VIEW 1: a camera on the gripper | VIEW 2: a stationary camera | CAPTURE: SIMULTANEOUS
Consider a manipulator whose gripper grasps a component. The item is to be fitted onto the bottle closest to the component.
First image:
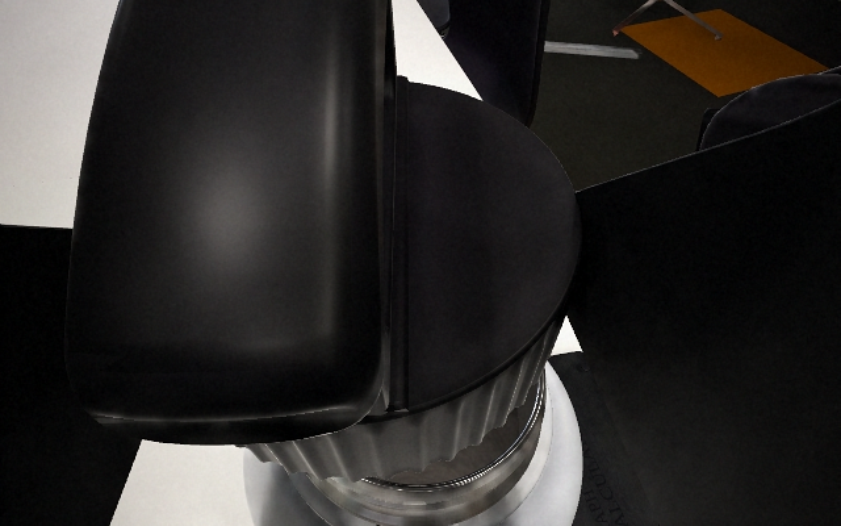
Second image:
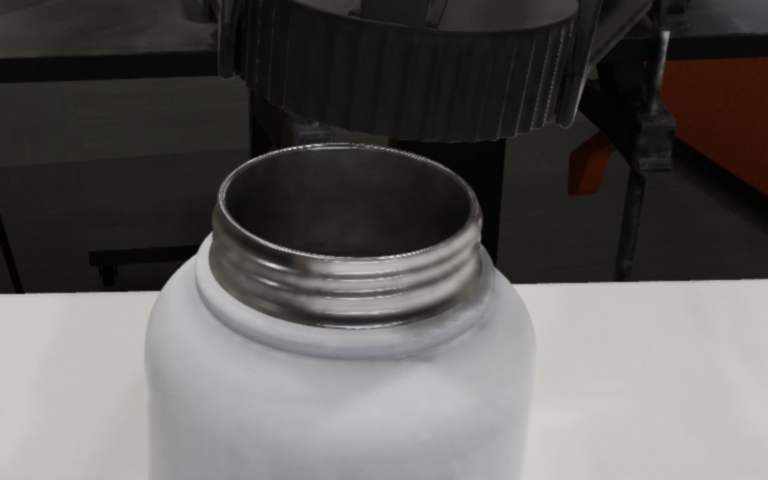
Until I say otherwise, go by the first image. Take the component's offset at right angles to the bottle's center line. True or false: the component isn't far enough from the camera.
True
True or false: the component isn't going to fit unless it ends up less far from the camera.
False
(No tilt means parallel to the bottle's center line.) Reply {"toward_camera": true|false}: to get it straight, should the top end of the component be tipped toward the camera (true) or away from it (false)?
{"toward_camera": false}
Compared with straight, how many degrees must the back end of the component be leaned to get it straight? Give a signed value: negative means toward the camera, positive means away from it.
+4°
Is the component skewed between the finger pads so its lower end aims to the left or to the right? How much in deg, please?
left, 1 degree
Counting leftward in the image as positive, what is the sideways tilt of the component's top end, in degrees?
4°
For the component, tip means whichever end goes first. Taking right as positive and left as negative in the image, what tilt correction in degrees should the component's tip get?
-4°
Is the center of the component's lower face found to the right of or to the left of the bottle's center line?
left
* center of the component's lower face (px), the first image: [368, 292]
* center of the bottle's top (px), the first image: [417, 362]
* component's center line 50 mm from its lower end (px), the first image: [322, 33]
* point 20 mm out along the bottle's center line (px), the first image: [419, 306]
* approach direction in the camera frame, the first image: [-0.03, 0.67, 0.74]
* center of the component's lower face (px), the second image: [399, 82]
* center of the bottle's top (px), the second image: [348, 195]
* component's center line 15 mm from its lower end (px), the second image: [408, 13]
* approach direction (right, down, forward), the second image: [-0.05, 0.88, 0.47]
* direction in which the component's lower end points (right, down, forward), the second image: [-0.12, 0.90, 0.42]
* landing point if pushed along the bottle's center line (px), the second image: [392, 196]
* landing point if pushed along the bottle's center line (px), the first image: [373, 369]
